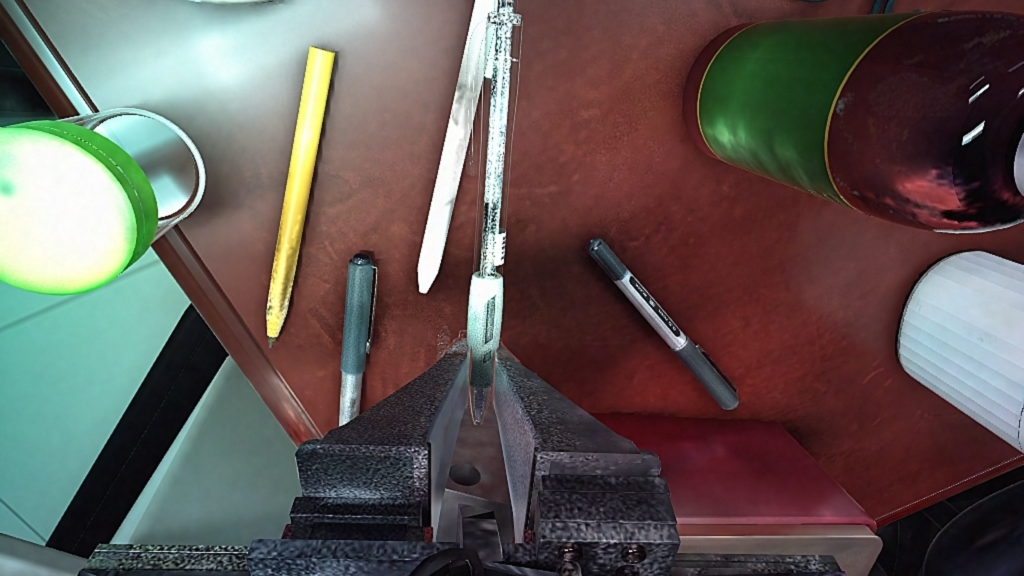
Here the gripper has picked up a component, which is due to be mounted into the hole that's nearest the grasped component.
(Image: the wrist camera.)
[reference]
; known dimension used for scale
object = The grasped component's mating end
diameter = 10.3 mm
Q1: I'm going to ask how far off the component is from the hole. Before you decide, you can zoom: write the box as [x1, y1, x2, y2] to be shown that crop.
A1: [380, 330, 590, 540]
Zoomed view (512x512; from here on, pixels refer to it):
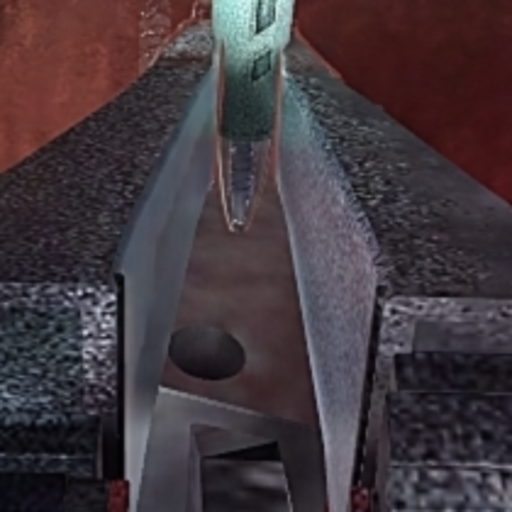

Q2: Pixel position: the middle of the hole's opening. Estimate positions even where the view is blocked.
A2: (206, 352)

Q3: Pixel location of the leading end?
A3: (238, 228)

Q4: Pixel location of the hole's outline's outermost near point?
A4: (199, 378)

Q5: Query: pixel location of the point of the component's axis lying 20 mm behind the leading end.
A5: (246, 106)

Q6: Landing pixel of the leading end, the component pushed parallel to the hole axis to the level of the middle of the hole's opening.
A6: (209, 341)

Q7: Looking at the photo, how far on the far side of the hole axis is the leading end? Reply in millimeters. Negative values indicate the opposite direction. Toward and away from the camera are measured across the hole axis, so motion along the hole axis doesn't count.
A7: +2.6

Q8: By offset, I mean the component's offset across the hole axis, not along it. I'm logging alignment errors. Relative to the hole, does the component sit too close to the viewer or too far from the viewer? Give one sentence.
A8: It sits too far from the viewer.

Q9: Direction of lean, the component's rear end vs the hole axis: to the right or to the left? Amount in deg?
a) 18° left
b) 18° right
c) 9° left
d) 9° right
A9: c

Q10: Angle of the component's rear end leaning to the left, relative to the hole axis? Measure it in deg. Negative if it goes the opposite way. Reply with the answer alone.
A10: +9
